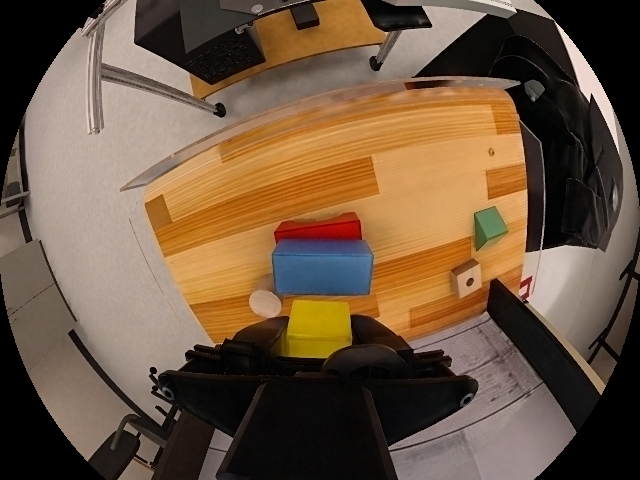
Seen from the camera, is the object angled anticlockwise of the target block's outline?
No
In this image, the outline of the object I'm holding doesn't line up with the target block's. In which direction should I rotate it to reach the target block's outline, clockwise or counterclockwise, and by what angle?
Counterclockwise, 2°.
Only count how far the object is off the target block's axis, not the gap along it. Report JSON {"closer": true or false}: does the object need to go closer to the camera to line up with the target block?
{"closer": true}
